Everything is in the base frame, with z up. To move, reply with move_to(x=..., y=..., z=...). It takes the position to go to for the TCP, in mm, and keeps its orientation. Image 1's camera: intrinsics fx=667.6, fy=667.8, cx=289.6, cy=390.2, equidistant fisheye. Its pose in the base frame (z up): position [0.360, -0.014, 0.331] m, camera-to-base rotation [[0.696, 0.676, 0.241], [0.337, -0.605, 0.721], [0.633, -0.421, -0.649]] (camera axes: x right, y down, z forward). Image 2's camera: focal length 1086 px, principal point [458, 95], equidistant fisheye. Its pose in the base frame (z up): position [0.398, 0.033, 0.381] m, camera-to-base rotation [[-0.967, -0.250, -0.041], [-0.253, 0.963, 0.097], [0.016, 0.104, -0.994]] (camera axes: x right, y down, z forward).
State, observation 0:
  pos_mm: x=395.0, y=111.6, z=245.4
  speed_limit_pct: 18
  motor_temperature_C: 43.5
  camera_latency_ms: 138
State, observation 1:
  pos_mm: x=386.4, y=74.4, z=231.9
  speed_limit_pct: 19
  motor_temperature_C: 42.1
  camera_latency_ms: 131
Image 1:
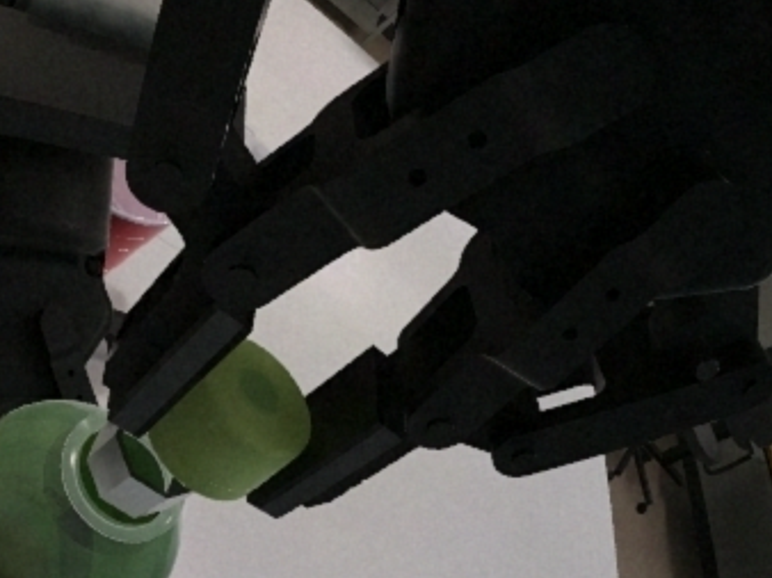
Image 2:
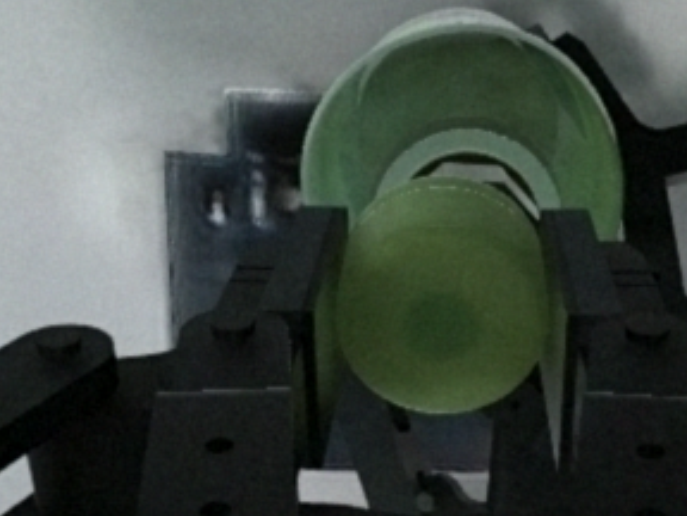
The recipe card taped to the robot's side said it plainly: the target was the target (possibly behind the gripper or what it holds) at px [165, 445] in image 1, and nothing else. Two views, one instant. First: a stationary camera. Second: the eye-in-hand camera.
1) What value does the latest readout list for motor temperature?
42.1 C

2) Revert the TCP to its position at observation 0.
move_to(x=395.0, y=111.6, z=245.4)

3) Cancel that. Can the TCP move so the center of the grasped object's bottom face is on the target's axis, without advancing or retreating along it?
move_to(x=382.5, y=73.1, z=231.9)
